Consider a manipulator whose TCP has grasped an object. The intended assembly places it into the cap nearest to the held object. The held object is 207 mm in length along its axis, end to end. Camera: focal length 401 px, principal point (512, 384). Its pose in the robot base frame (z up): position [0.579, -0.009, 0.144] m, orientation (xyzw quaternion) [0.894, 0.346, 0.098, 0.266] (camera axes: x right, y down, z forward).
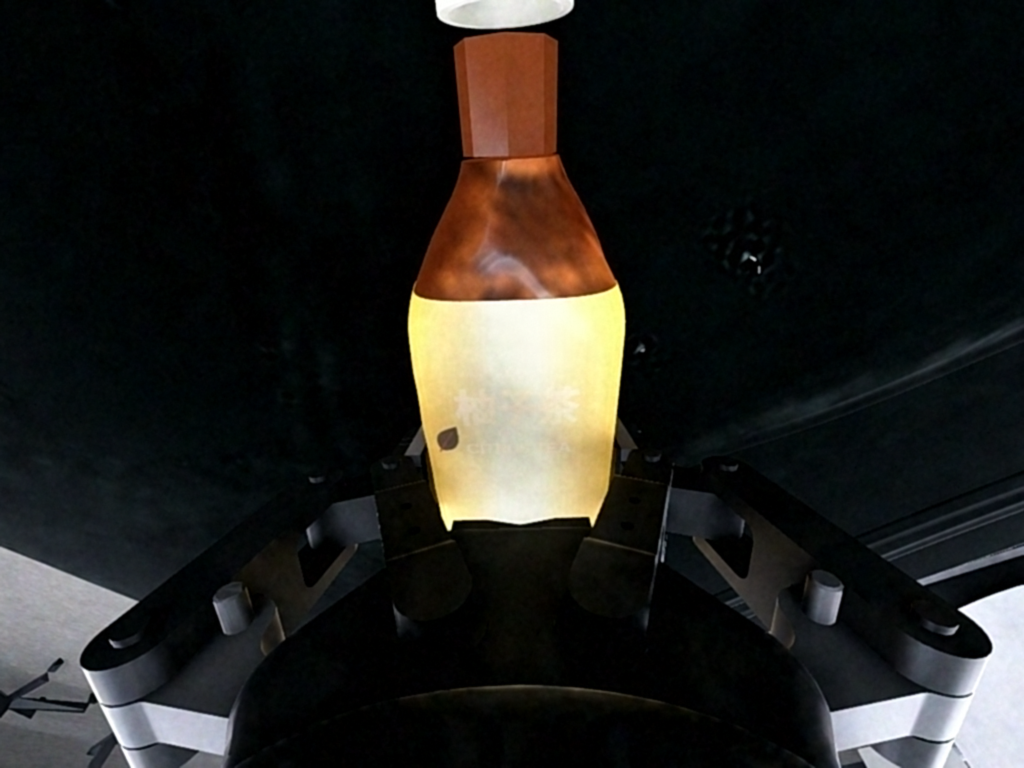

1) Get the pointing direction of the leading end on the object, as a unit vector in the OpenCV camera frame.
[-0.04, -0.85, -0.52]
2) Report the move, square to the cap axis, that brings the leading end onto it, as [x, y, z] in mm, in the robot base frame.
[0.2, 0.2, 1.5]
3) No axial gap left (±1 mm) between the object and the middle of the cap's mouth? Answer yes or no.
No
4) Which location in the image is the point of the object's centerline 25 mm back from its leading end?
(510, 169)
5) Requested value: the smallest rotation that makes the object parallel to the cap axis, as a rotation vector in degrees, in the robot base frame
[1, 1, 1]
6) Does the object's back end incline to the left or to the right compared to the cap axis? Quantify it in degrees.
0.6° left
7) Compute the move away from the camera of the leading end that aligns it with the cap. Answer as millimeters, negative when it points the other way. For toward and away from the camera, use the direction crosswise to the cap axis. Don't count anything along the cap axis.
-1.5
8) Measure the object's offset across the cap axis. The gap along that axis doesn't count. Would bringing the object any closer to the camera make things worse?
No
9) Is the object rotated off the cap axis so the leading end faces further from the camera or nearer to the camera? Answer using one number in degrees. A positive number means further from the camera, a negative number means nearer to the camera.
0.9
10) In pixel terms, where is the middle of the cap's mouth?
(505, 13)
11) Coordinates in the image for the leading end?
(505, 43)
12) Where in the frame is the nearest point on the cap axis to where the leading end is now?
(506, 42)
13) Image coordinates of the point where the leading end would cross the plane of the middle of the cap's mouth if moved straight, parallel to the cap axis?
(504, 15)
